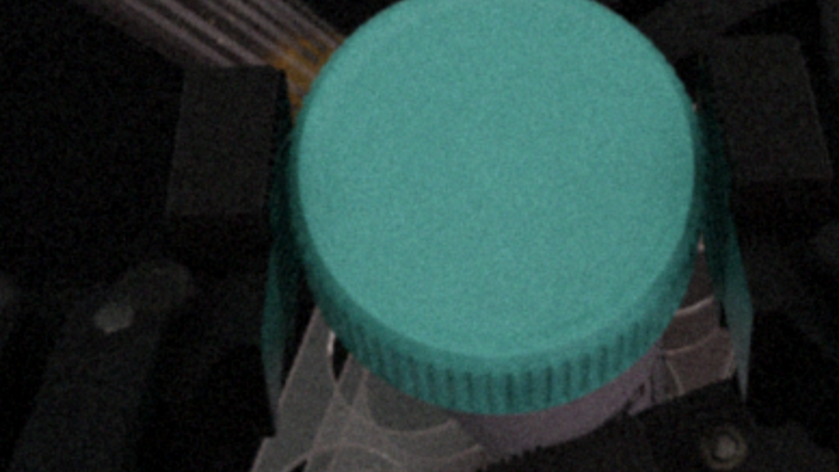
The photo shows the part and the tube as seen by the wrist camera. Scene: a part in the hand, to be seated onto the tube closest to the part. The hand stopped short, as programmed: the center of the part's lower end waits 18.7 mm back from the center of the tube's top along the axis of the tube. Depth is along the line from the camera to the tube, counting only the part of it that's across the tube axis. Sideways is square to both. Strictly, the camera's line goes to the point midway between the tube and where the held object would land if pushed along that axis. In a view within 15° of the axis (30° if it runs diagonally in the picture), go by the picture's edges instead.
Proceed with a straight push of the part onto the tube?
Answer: No. Tilt the part's rear end 5 degrees left, pivoting on its leading end. Then slide it straight on.
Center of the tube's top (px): (515, 270)
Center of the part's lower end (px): (498, 216)
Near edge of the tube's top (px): (567, 407)
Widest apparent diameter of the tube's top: 292 px
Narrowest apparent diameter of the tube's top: 280 px
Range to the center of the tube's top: 15.7 cm
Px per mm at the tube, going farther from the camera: 10.0
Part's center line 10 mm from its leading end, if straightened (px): (485, 182)
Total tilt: 5 degrees
